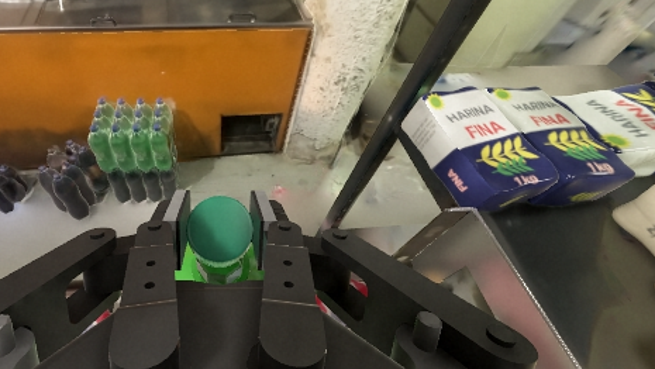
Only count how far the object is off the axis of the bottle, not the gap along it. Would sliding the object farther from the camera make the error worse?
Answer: Yes
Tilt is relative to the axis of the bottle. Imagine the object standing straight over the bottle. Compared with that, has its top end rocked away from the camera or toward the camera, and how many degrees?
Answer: Toward the camera, 17 degrees.
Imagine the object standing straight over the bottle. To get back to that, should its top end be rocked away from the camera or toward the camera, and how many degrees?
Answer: Away from the camera, 17 degrees.
